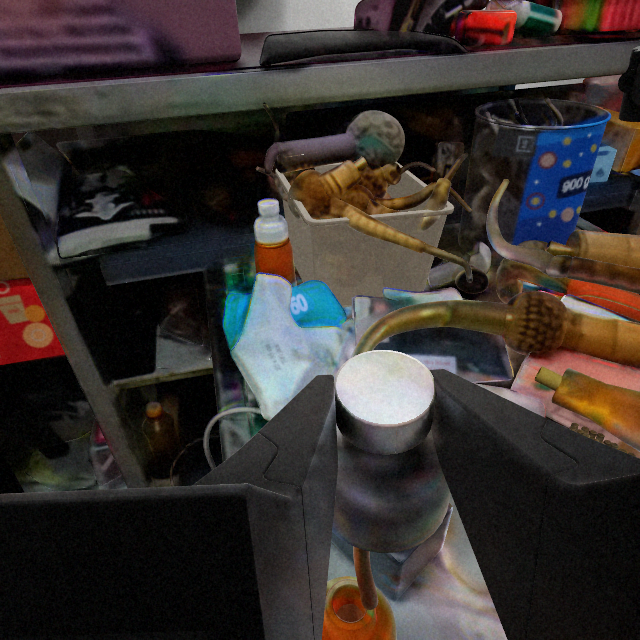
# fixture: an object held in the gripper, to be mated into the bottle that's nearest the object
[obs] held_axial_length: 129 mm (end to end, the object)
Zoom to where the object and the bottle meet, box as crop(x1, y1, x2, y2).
crop(300, 510, 430, 640)
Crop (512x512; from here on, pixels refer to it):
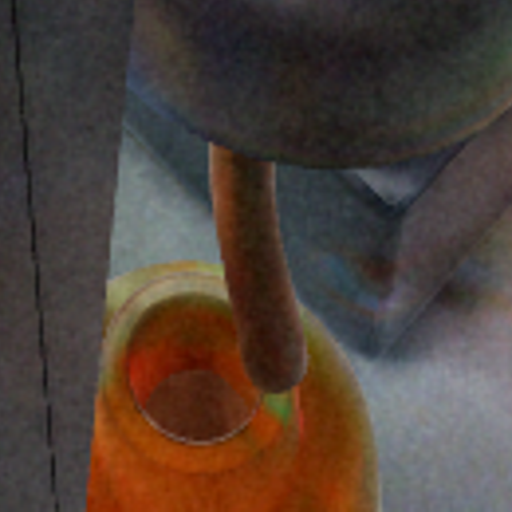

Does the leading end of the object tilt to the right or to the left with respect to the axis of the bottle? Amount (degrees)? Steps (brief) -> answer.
Leading end at (273, 359)
50 mm back along its center line: (282, 134)
If it were straight, that would be at (286, 88)
The difference has a component of 4.3 px to the left
At about 11.95 px/mm, that's 4.3 / 11.95 = 0.4 mm
Its tail end leans asin(0.4 / 50) = 0° that way
=> 0°

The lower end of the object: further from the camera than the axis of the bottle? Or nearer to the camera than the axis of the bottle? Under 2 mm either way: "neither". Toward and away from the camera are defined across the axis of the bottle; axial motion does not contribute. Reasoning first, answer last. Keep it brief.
Leading end at (273, 359), bottle at (196, 366)
Gap along the axis ≈ 13.3 mm
Pushed straight in, it lands at (271, 417)
Its miss has a component of 45.7 px nearer to the camera
Scale that way ≈ 10.18 px/mm
Offset = 45.7 / 10.18 = 4.5 mm
=> Nearer

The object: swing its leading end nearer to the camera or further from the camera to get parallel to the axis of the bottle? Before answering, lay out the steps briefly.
If it were straight, the object would be seen about 23° from end-on
It's seen about 19° from end-on
Its tail end leans 23 - 19 = 4° nearer to the camera, so its leading end points further from the camera
=> Nearer

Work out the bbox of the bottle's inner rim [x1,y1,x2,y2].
[128, 296, 264, 441]

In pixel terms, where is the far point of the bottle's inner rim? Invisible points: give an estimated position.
(198, 294)

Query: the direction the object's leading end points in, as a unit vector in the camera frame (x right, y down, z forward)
[0.05, 0.76, 0.64]
